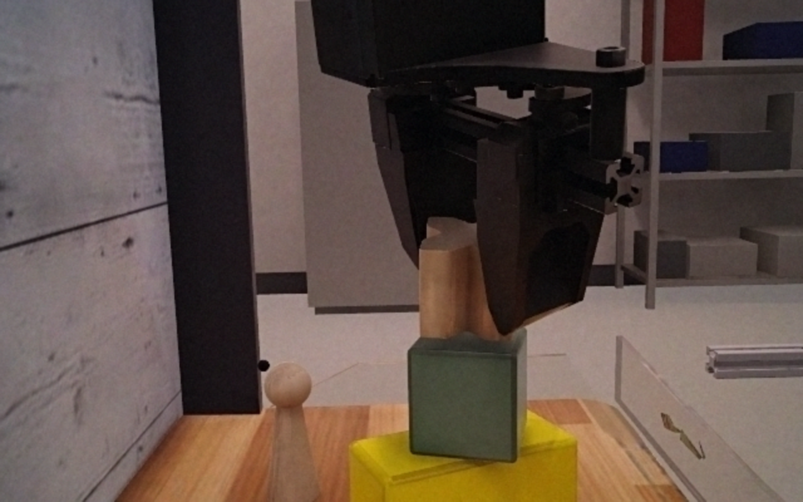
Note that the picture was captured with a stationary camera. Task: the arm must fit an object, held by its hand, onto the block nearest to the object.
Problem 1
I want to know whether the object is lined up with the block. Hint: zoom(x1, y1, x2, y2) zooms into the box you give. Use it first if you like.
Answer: zoom(400, 200, 600, 400)
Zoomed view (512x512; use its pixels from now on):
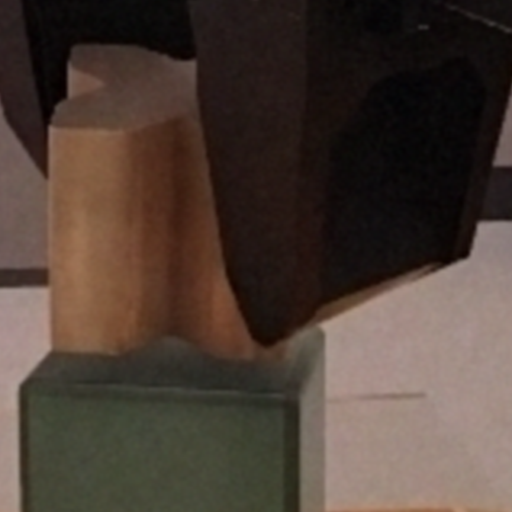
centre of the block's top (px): (178, 349)
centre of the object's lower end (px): (175, 302)
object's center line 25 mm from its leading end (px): (180, 87)
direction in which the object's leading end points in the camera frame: [0.02, 0.92, 0.39]
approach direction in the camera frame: [0.02, 0.99, 0.16]
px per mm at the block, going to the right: 9.3
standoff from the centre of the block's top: 5.3 mm
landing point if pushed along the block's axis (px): (176, 349)
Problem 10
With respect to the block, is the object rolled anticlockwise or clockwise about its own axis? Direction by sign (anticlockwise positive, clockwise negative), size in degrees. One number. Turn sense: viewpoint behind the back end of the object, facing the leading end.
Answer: 7
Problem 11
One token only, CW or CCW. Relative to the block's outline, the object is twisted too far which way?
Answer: CCW
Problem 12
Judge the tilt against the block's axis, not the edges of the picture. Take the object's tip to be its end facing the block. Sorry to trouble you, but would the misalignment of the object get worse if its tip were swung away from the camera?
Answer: Yes
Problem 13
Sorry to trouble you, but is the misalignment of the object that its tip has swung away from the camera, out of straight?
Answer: Yes
